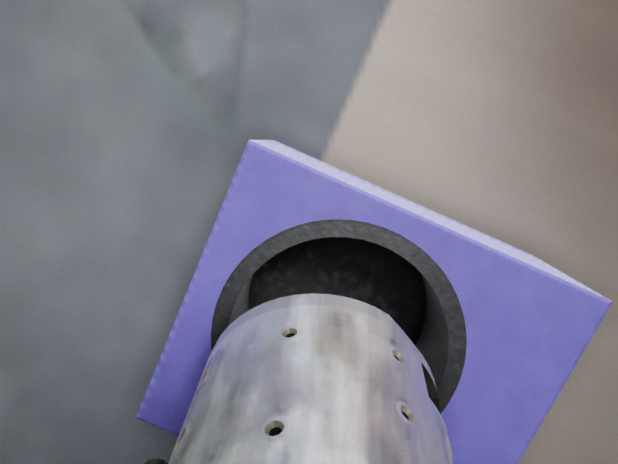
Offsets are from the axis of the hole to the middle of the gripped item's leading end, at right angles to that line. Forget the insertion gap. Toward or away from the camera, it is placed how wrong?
Too far away from the camera
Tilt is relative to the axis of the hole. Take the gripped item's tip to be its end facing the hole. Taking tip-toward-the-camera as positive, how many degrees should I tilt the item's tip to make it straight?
-13.7 degrees
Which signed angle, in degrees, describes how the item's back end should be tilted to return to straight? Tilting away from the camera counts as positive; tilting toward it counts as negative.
-13.7°
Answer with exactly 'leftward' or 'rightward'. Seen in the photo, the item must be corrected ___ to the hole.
rightward
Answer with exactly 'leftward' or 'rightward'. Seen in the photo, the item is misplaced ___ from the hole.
leftward
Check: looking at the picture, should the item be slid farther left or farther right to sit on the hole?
Farther right
